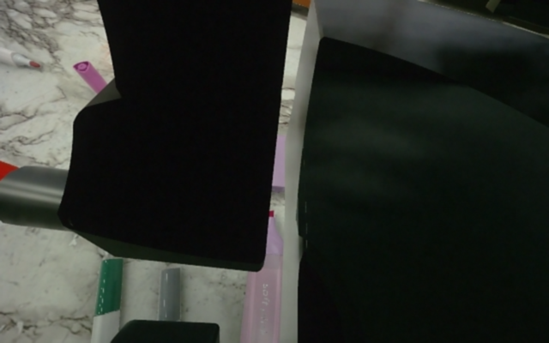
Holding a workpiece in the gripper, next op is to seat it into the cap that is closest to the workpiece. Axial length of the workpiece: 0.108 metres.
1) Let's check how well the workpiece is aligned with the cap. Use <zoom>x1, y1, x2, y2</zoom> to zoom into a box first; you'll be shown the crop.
<zoom>220, 160, 320, 260</zoom>
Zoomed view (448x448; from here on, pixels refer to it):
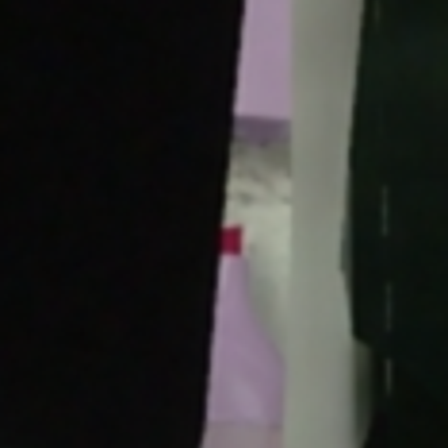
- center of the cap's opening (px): [261, 129]
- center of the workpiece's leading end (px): [231, 223]
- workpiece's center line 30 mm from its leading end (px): [217, 414]
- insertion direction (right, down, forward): [0.07, -0.93, 0.35]
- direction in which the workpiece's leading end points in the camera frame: [0.07, -0.91, 0.40]
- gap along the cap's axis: 16.1 mm
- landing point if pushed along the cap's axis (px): [237, 131]
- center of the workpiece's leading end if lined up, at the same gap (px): [255, 222]
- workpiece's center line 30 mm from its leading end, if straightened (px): [217, 414]
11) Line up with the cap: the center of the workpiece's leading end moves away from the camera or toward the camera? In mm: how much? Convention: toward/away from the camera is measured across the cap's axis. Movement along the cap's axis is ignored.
Can't tell exactly from this view: somewhere between 8.0 mm toward and 3.0 mm away. I'd look again from closer, or from another side.
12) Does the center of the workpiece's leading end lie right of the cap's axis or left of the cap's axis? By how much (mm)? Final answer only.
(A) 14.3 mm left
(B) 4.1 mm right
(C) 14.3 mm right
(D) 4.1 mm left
D
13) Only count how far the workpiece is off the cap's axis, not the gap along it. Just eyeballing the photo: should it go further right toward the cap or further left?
It should go further right.
